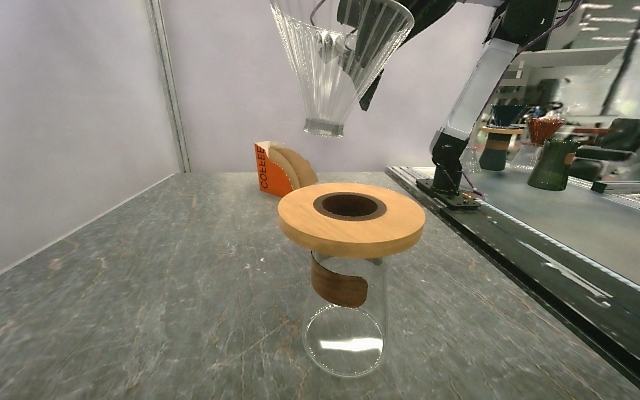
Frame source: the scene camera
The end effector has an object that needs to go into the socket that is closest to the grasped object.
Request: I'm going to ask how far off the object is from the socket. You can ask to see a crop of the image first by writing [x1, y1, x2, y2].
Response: [210, 0, 510, 300]
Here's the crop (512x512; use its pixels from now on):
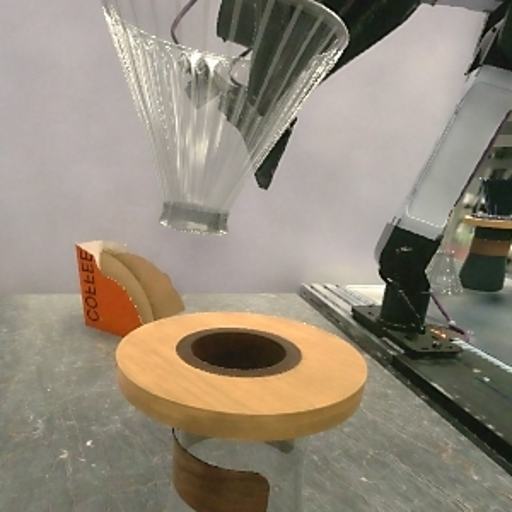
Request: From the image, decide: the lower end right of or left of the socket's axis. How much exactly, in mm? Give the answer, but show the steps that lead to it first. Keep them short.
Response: Lower end at (193, 228), socket at (237, 348)
Gap along the axis ≈ 56.2 mm
Pushed straight in, it lands at (190, 339)
Its miss has a component of 47.3 px left
Scale that way ≈ 1.97 px/mm
Offset = 47.3 / 1.97 = 24.0 mm
Final answer: 24.0 mm left
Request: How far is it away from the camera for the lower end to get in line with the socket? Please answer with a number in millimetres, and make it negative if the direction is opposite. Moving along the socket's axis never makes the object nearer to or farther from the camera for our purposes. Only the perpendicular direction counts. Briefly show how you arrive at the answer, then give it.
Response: Lower end at (193, 228), socket at (237, 348)
Gap along the axis ≈ 56.2 mm
Pushed straight in, it lands at (190, 339)
Its miss has a component of 7.4 px farther from the camera
Scale that way ≈ 0.74 px/mm
Offset = 7.4 / 0.74 = 10.0 mm
Final answer: -10.0
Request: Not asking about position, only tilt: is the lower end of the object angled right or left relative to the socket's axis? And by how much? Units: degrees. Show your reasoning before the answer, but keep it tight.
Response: Lower end at (193, 228)
50 mm back along its center line: (211, 109)
If it were straight, that would be at (195, 108)
The difference has a component of 15.8 px right
At about 2.35 px/mm, that's 15.8 / 2.35 = 6.7 mm
Its back end leans asin(6.7 / 50) = 8° that way, so its lower end points left
Final answer: 8° left
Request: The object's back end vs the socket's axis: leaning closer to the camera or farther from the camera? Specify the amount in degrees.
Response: 1° closer
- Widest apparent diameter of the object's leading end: 71 px
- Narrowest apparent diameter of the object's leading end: 10 px
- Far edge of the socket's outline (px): (236, 332)
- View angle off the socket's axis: 67°
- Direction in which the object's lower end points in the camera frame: [-0.15, 0.91, 0.39]
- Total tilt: 8°
